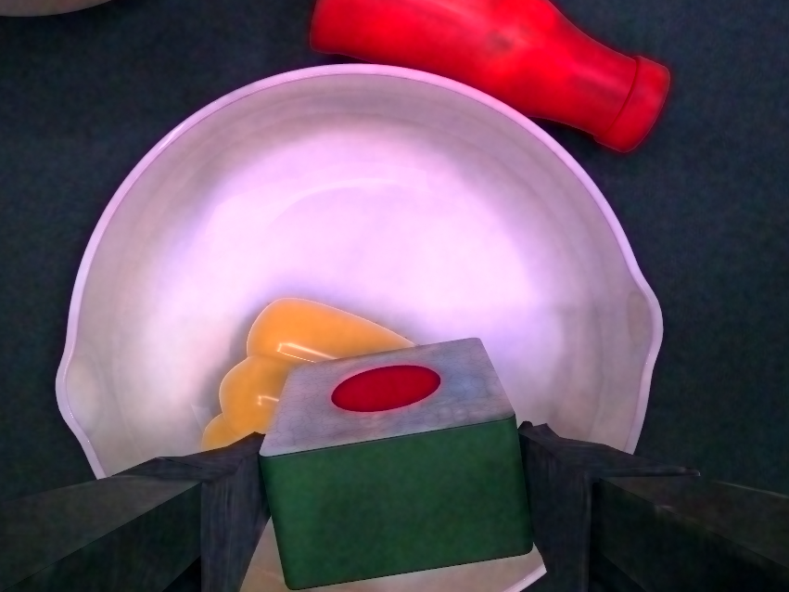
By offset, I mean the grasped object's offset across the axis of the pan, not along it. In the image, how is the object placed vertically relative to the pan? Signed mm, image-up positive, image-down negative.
-8.1 mm
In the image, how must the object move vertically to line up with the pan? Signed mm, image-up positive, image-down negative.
+8.1 mm
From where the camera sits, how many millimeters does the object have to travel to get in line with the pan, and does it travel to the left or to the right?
7.0 mm, to the left
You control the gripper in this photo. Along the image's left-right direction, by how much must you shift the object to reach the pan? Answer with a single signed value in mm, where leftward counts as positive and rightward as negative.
+7.0 mm
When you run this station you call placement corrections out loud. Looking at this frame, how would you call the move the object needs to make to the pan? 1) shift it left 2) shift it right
1
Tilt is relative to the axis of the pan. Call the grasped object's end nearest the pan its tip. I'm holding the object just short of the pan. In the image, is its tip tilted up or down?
Up
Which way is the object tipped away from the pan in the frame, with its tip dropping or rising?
rising
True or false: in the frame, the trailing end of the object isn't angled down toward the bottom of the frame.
False
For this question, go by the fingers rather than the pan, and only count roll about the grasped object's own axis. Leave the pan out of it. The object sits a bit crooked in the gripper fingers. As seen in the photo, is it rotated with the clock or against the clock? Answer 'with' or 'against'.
against
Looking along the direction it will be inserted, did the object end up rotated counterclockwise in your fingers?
Yes
